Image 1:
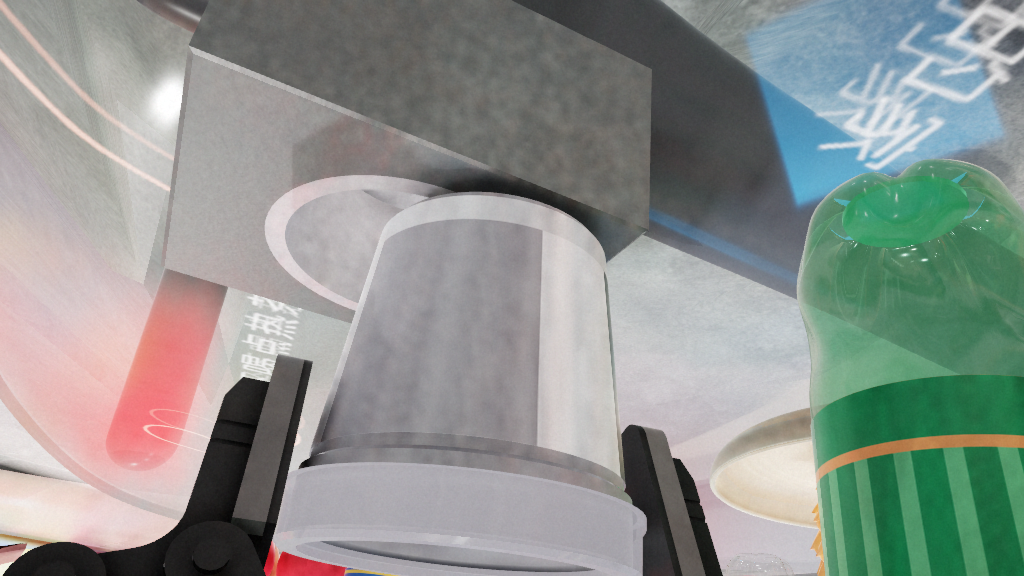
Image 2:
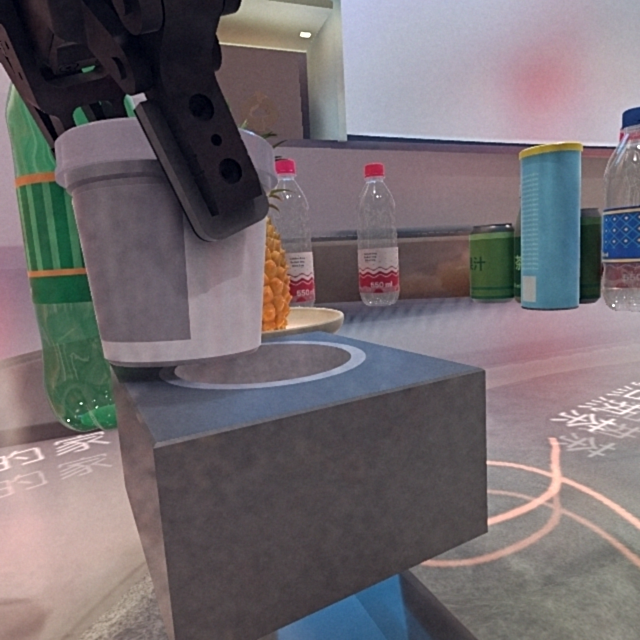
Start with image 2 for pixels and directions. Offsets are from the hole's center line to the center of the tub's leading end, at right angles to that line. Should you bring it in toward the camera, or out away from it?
In toward the camera

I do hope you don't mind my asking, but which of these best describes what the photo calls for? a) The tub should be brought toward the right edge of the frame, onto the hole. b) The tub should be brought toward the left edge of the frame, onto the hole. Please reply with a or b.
a

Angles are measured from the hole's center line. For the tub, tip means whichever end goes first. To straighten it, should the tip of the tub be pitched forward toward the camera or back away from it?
The tip should be pitched back away from the camera.
